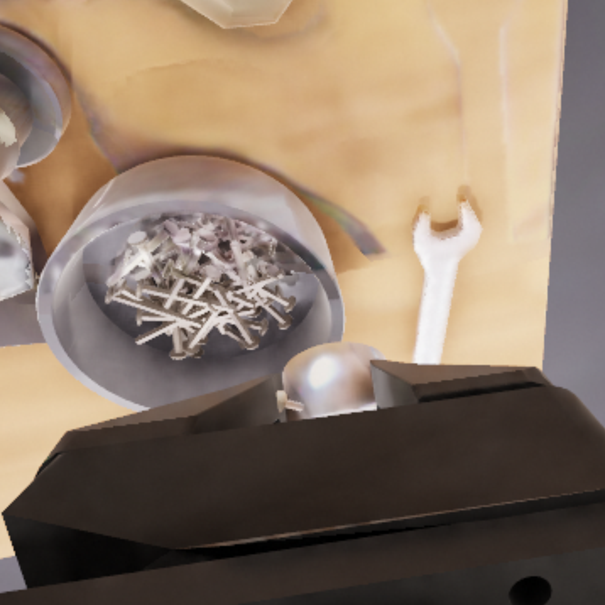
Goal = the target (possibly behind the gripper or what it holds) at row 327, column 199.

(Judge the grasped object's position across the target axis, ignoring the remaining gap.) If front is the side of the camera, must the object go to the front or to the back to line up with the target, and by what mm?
To the front, 9.8 mm.
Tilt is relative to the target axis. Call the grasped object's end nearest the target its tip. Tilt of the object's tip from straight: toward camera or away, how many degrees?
Toward, 12°
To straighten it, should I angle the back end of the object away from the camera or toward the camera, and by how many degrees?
Toward the camera, 12 degrees
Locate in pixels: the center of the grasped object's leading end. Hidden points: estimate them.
[335, 371]
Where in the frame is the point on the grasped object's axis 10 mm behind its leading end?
[338, 404]
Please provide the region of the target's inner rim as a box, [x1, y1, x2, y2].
[53, 212, 331, 413]
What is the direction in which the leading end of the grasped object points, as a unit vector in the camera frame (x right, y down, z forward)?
[-0.13, -0.79, 0.59]
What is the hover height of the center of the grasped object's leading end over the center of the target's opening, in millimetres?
6.7 mm
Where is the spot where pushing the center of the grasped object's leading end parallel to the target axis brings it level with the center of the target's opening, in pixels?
[333, 354]
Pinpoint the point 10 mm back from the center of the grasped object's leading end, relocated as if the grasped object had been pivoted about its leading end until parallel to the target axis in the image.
[338, 399]
